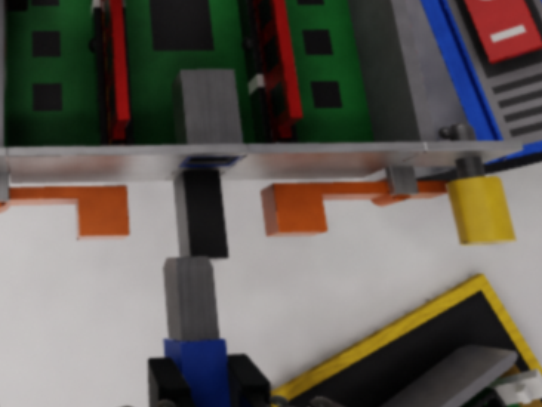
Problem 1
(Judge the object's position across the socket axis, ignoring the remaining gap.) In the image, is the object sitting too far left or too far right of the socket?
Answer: Left

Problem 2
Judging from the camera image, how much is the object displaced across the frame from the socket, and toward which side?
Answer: 9.6 mm toward the left

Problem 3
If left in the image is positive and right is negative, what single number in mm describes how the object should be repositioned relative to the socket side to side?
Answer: -9.6 mm

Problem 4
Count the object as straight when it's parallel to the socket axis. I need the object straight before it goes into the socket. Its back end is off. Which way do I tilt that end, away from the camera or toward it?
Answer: Toward the camera.
